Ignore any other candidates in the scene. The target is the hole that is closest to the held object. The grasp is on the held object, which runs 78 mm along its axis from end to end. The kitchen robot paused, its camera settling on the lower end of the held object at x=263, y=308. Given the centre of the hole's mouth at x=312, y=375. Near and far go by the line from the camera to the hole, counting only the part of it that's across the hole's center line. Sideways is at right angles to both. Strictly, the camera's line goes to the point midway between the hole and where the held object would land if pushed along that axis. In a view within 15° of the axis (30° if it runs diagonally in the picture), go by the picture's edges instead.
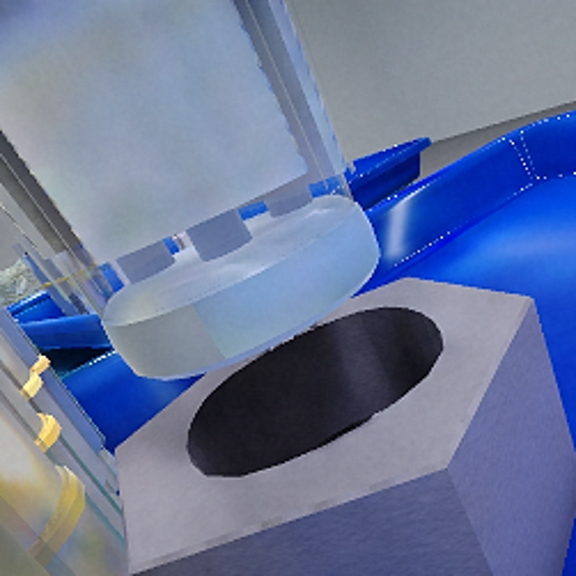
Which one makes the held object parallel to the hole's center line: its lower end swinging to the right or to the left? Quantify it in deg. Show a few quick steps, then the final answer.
Lower end at x=263, y=308
30 mm back along its center line: x=134, y=77
If it were straight, that would be at x=136, y=77
The difference has a component of 2.1 px to the left
At about 9.11 px/mm, that's 2.1 / 9.11 = 0.2 mm
Its top leans asin(0.2 / 30) = 0° that way
=> 0°

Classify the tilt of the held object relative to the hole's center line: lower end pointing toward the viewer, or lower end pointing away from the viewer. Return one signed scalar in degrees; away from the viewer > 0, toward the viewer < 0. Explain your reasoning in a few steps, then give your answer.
If it were straight, the held object would be seen about 76° from end-on
It's seen about 76° from end-on
Its top leans 76 - 76 = 0°
=> 0

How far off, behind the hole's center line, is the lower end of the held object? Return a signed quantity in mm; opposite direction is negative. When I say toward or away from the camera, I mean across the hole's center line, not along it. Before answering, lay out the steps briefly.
Lower end at x=263, y=308, hole at x=312, y=375
Gap along the axis ≈ 13.7 mm
Pushed straight in, it lands at x=306, y=386
Its miss has a component of 7.2 px toward the viewer
Scale that way ≈ 2.56 px/mm
Offset = 7.2 / 2.56 = 2.8 mm
=> -2.8
